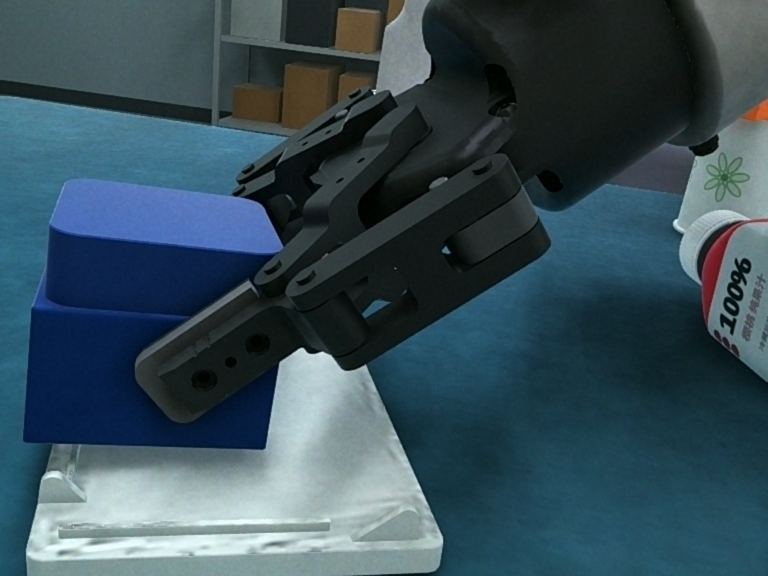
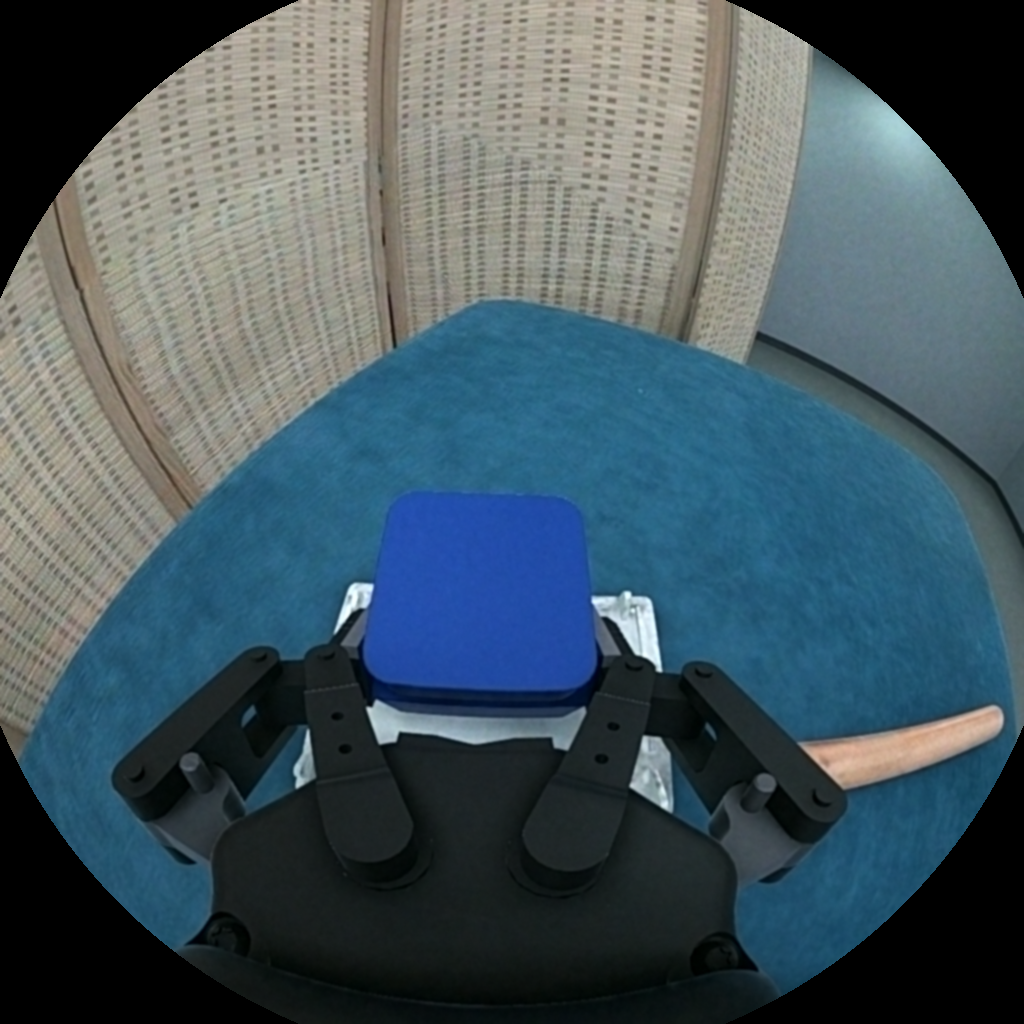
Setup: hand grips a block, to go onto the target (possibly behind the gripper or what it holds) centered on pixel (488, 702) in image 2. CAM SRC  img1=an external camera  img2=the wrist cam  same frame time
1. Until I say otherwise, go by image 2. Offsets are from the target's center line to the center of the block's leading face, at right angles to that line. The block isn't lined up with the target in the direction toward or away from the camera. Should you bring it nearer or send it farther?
Nearer

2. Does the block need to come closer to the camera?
Yes.

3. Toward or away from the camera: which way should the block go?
Toward the camera

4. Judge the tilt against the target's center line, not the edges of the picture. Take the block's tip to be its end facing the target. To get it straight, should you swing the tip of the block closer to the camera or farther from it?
closer

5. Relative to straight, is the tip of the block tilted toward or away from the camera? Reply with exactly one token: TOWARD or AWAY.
AWAY

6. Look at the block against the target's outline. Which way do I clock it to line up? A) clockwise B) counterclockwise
A
